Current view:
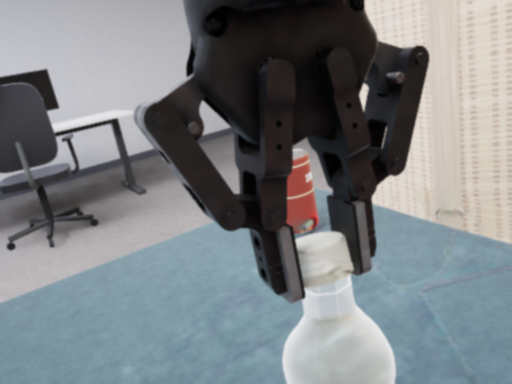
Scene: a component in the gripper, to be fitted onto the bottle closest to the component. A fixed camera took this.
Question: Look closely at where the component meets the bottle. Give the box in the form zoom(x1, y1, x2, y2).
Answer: zoom(260, 220, 370, 330)
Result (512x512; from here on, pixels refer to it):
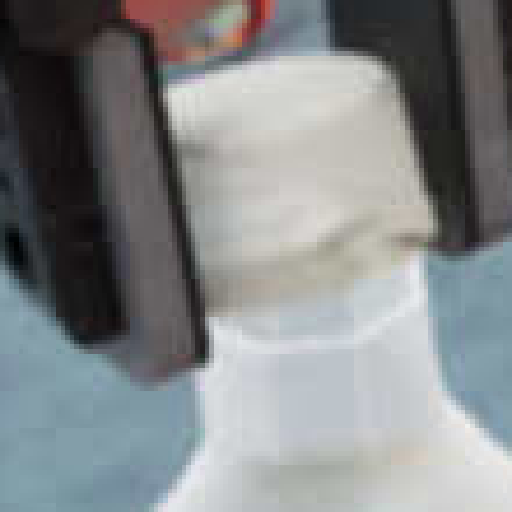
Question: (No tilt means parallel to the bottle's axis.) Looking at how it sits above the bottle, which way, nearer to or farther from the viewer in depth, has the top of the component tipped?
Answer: Away from the viewer
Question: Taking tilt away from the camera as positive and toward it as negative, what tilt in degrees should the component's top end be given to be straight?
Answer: -10°
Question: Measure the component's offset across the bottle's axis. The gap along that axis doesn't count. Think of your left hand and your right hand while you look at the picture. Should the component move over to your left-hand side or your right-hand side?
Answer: It should move over to the right-hand side.
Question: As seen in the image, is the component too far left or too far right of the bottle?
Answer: Too far left
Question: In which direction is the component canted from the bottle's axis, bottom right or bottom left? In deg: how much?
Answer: Right, 4 degrees
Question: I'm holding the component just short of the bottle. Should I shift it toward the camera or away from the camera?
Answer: I should shift it toward the camera.
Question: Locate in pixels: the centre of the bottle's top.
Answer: [304, 286]
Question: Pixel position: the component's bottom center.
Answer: [284, 252]
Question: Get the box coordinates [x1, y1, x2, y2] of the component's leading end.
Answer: [137, 196, 434, 314]
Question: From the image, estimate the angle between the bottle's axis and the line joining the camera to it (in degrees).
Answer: 60 degrees
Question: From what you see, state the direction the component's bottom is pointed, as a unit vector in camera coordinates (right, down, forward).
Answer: [0.25, 0.96, 0.12]
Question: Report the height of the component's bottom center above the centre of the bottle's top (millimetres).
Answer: 2.9 mm
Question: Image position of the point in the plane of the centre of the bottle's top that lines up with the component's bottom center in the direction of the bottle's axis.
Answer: [288, 276]
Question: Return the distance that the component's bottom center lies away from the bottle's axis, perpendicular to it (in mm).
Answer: 2.9 mm
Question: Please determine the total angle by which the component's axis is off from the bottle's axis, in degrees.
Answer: 11 degrees
